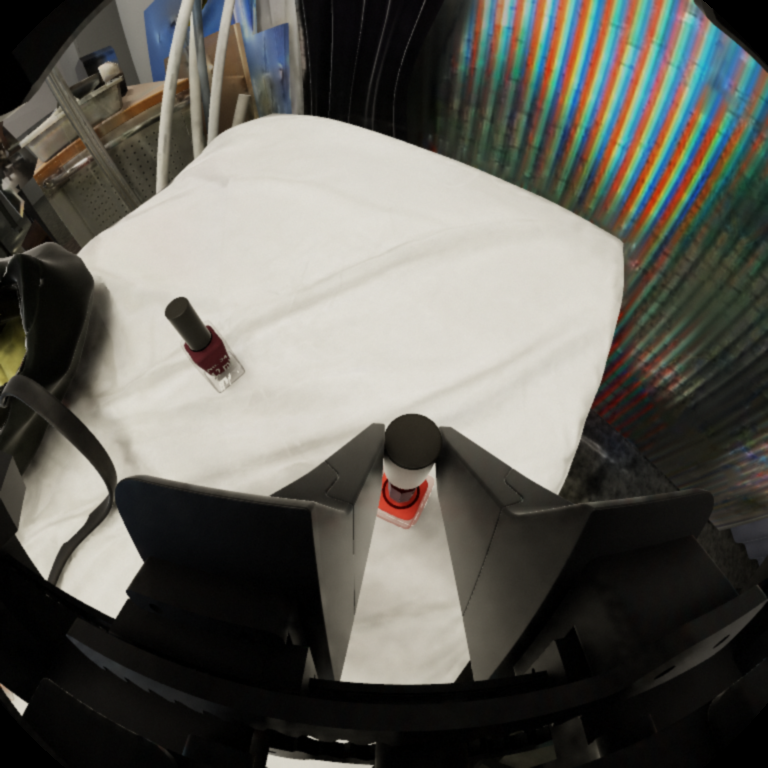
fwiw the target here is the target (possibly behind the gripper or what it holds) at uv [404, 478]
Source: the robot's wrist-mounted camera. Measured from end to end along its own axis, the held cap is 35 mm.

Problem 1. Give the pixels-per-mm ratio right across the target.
2.5

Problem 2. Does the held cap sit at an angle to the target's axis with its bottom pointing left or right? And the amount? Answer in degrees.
0°

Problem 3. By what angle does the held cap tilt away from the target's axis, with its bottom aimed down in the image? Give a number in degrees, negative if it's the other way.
0

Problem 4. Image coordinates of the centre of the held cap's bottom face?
(406, 467)

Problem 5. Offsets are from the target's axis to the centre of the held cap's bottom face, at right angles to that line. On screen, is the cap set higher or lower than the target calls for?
higher

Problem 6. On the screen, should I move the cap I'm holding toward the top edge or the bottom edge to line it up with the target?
bottom

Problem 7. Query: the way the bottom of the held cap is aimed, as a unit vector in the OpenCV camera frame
[0.01, 0.45, 0.89]

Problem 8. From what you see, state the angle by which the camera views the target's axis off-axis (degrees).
12

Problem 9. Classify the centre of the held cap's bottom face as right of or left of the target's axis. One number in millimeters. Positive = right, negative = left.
+0.4

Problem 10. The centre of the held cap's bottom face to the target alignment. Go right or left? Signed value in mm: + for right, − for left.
-0.4

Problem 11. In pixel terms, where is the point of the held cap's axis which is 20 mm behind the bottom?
(409, 453)

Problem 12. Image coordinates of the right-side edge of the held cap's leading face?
(428, 467)

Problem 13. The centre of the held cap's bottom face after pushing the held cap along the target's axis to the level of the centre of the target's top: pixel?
(405, 472)

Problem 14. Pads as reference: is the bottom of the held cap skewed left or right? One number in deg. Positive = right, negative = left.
+2
